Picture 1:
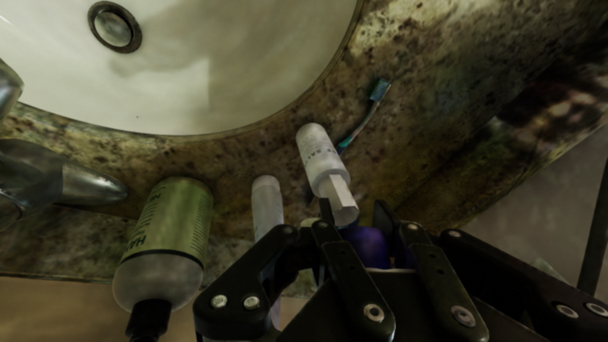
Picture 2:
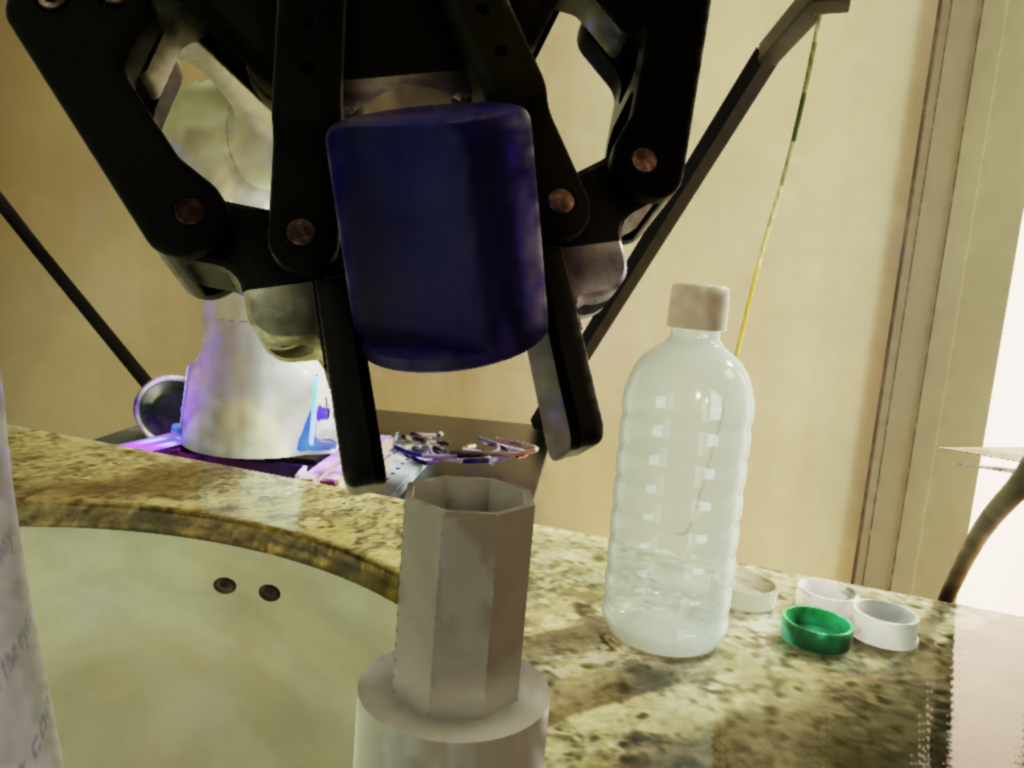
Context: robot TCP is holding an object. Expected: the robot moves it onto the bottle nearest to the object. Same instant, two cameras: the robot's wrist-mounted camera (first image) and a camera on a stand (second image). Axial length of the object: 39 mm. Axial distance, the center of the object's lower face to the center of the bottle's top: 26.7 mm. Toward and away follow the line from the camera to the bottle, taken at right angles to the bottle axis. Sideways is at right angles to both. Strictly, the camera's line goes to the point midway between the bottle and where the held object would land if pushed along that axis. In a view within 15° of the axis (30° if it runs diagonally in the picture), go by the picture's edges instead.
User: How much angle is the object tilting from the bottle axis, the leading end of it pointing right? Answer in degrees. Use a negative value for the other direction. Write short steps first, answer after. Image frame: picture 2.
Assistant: Leading end at (453, 333)
30 mm back along its center line: (433, 168)
If it were straight, that would be at (465, 166)
The difference has a component of 29.8 px left
At about 5.8 px/mm, that's 29.8 / 5.8 = 5.1 mm
Its tail end leans asin(5.1 / 30) = 10° that way, so its leading end points right
Answer: 10

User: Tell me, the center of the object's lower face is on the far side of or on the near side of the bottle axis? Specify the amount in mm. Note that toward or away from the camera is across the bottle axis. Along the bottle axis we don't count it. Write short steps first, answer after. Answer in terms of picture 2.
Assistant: Picture 2: leading end at (453, 333), bottle at (470, 493)
Picture 1: leading end at (356, 237), bottle at (345, 216)
Let g be the gap along the axis, d the offset away from picture 2's camera, and s the offset to the right in picture 2
s ≈ -5.1 mm
In picture 2 it looks 28.8 mm out along the axis: 0.96 g + 0.28 d + 0.01 s = 28.8
In picture 1 it looks 14.3 mm out along the axis: 0.81 g - 0.5 d + 0.31 s = 14.3
Solving: g = 26.7 mm, d = 11.5 mm
Answer: far side, 11.5 mm

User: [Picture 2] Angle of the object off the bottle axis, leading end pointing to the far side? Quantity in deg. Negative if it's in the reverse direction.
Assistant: 17

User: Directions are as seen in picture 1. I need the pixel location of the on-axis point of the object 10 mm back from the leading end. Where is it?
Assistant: (358, 253)

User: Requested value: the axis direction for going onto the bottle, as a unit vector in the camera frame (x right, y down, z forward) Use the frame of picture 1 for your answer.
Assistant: [-0.20, -0.62, 0.76]

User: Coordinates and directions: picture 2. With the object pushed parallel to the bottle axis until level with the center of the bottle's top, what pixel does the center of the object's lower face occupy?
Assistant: (443, 474)

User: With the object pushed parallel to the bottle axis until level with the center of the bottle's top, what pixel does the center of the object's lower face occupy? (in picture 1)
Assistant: (343, 206)
